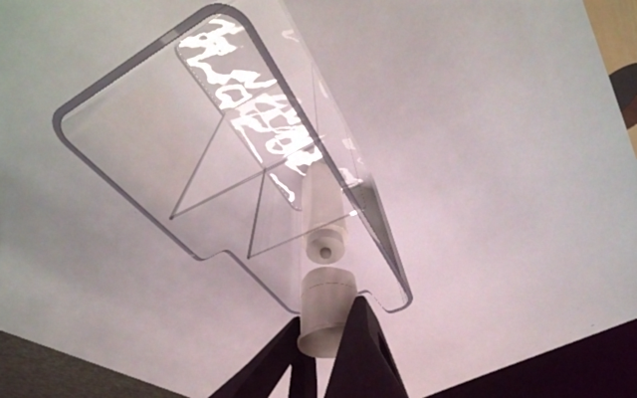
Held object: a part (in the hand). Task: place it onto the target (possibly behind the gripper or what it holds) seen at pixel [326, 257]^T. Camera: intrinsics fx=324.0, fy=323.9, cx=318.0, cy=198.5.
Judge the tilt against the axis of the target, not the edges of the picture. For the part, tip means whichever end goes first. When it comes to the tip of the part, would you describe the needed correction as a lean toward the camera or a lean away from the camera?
Away
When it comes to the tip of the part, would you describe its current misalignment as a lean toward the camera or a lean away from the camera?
Toward
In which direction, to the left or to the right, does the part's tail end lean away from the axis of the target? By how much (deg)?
1° right
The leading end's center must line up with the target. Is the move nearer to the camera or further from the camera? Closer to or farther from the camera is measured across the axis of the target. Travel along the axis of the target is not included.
further
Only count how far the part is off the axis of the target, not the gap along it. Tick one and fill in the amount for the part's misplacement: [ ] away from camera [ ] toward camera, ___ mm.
Toward camera, 2.8 mm
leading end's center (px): x=327, y=283
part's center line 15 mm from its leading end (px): x=330, y=315
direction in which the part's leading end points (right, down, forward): [-0.06, -0.67, 0.74]
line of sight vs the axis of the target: 47°
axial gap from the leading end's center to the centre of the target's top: 17.8 mm
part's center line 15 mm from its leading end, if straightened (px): x=330, y=313
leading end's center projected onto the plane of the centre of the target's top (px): x=325, y=253
